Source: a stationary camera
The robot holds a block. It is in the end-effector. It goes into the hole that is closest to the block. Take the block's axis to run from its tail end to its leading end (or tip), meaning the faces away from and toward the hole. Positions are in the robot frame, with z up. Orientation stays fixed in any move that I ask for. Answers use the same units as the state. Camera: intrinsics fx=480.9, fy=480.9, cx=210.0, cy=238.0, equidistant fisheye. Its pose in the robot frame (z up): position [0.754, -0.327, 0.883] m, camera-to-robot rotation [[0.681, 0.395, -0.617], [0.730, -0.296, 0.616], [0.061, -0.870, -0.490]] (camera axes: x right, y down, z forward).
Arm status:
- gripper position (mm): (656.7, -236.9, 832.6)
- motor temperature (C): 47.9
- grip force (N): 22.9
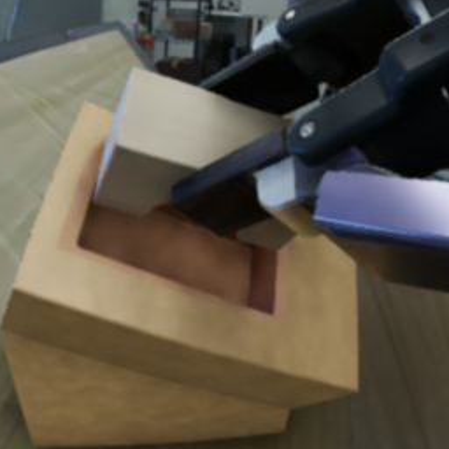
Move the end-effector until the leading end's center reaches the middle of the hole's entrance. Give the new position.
(662.8, -243.4, 820.8)
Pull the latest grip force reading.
22.9 N
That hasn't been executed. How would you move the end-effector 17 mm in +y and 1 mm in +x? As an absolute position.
(657.7, -219.9, 832.6)
